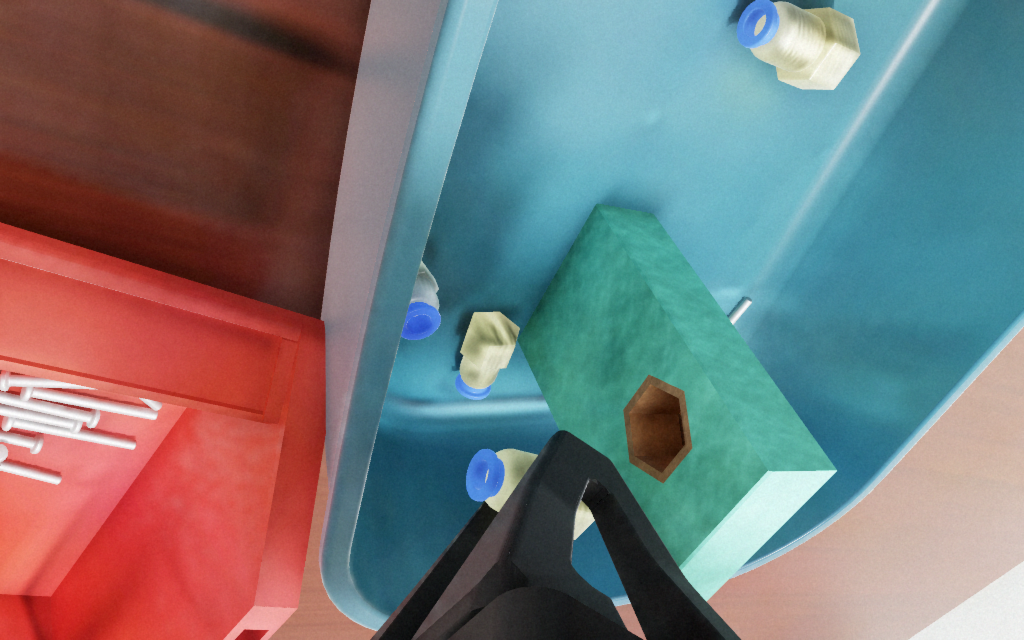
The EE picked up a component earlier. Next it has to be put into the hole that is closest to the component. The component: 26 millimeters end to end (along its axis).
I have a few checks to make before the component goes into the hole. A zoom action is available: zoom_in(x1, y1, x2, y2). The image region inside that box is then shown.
zoom_in(400, 250, 790, 640)
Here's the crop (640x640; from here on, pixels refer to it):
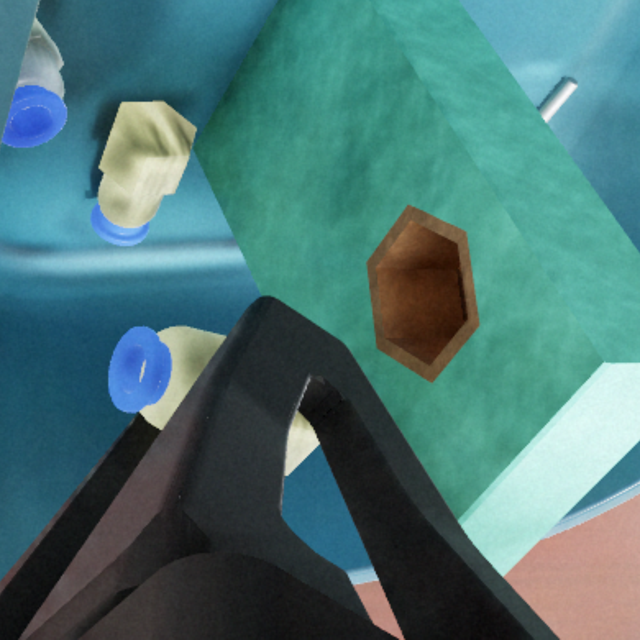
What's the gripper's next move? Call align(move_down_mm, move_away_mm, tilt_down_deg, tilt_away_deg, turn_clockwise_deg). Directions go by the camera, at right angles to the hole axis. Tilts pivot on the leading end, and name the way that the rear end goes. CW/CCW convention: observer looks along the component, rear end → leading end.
align(-14.9, -3.7, 11, 3, 0)
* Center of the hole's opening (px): (420, 292)
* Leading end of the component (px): (293, 404)
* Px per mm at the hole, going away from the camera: 4.8
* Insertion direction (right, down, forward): [0.86, 0.08, 0.51]
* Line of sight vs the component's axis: 52.0°
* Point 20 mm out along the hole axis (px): (303, 290)
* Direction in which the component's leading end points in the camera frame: [0.81, 0.28, 0.51]
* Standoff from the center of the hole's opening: 19.5 mm
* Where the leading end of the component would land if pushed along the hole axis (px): (406, 400)
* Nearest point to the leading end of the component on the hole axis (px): (306, 290)
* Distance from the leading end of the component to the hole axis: 15.4 mm
